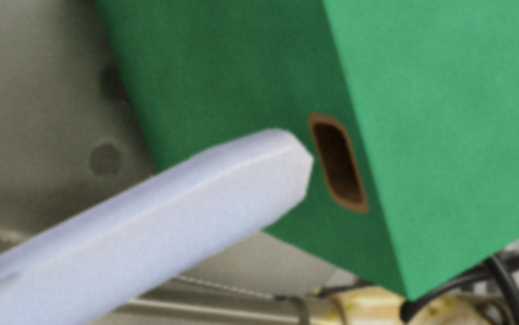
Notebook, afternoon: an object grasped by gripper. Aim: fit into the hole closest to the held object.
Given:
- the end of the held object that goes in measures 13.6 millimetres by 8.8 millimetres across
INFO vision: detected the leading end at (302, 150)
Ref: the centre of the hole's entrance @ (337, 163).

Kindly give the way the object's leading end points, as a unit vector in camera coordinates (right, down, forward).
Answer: [0.85, -0.44, 0.28]
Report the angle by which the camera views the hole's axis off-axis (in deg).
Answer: 63
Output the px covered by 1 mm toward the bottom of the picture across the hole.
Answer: 6.2
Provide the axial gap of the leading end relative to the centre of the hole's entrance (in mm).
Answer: 8.4
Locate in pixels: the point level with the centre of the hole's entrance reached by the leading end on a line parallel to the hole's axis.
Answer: (346, 127)
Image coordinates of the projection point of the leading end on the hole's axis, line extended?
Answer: (295, 185)
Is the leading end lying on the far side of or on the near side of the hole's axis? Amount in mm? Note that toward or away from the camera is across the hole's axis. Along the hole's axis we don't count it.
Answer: 8.4 mm to the near side
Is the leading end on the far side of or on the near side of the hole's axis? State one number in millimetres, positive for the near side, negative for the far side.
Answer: 8.4
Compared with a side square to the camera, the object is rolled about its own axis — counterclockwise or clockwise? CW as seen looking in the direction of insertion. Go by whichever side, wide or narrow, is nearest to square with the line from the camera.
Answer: clockwise
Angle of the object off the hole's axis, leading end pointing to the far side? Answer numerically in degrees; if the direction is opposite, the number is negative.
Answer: 0
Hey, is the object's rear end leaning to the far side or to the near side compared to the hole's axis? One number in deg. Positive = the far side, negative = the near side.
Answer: 0
